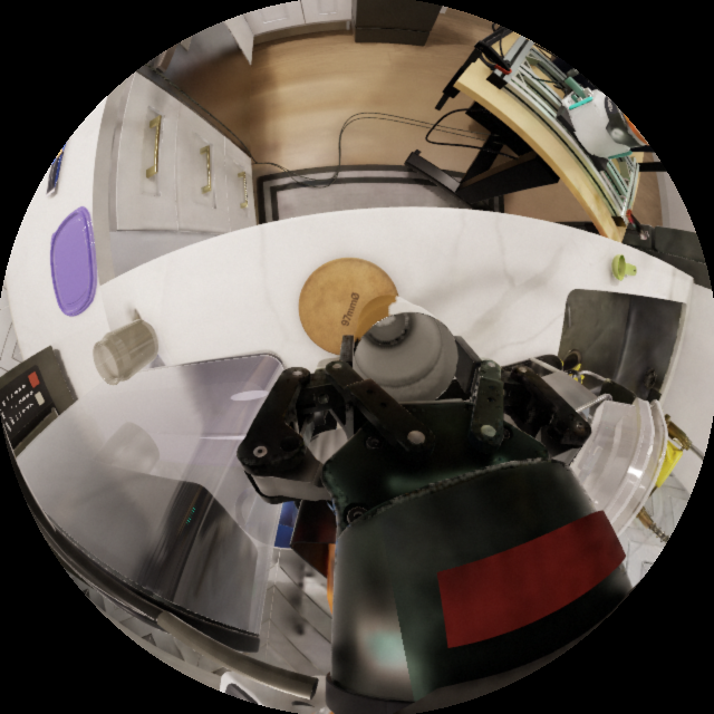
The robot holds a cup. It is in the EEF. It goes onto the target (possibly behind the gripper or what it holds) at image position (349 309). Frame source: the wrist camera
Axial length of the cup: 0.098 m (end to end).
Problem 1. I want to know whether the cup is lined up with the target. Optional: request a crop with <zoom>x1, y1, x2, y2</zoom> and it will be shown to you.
<zoom>240, 120, 560, 440</zoom>
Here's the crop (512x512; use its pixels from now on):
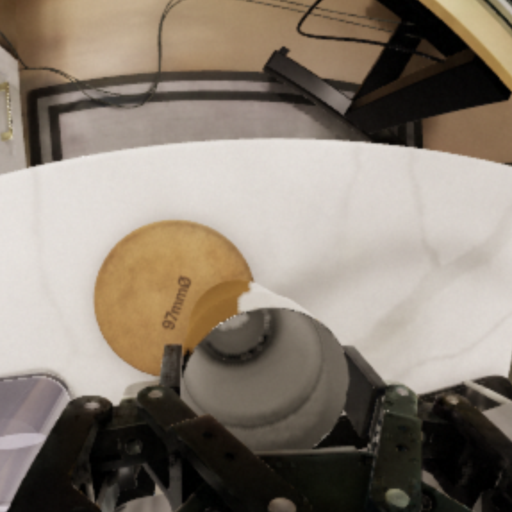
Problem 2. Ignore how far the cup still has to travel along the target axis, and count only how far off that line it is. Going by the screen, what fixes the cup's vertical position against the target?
Bring it higher
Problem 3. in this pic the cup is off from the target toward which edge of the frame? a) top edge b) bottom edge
b
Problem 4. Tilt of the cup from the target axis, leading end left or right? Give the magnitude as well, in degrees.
right, 1°
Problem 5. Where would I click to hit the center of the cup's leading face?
(234, 323)
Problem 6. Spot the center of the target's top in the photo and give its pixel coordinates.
(174, 302)
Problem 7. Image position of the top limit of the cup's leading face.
(236, 284)
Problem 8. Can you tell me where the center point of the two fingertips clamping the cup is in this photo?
(257, 361)
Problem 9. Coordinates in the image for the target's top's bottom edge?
(175, 379)
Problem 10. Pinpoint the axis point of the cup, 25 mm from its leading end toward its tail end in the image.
(240, 335)
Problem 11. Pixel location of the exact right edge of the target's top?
(256, 303)
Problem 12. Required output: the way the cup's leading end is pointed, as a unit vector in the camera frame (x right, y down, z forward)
[-0.02, -0.40, 0.91]
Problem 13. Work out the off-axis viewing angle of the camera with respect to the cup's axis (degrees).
18°
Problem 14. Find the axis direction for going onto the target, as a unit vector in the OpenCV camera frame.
[-0.03, -0.39, 0.92]
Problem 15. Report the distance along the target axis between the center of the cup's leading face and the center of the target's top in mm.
Hard to tell when looking along the axis: probably 0 to 18 mm. A side view would settle it.
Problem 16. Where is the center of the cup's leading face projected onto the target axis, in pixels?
(174, 304)
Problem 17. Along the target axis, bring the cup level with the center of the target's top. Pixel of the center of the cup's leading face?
(233, 321)
